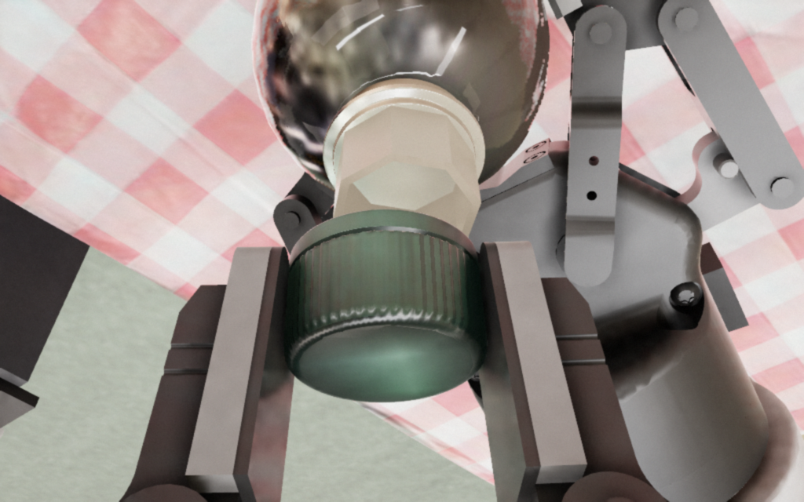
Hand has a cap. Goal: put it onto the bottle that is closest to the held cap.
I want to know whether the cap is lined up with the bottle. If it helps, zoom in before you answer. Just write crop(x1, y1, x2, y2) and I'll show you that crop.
crop(260, 130, 630, 500)
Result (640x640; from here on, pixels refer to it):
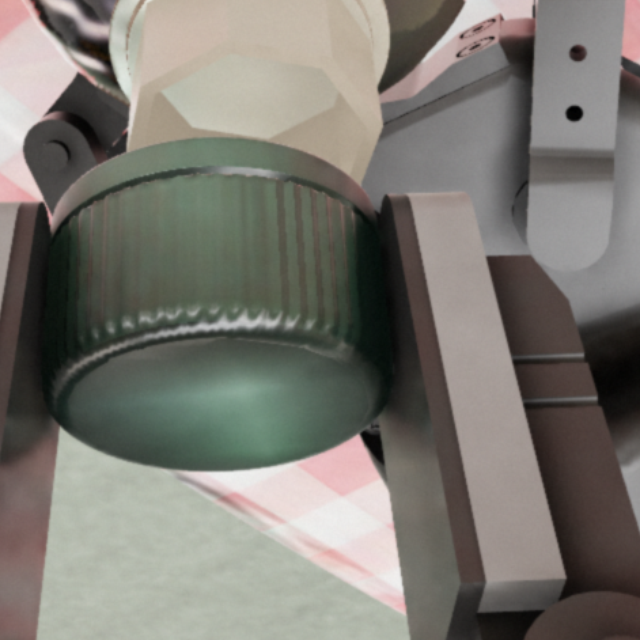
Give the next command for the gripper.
Tilt the cap's back end 11° toward the viewer, pivoting on its leading end. Move the cap 3.6 mm to the right and 4.0 mm toward the viewer. Then push it straight on.
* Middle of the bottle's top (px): (252, 144)
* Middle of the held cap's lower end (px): (214, 235)
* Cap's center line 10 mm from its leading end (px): (216, 331)
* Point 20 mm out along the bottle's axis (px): (256, 303)
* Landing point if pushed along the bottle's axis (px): (215, 177)
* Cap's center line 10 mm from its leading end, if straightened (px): (214, 318)
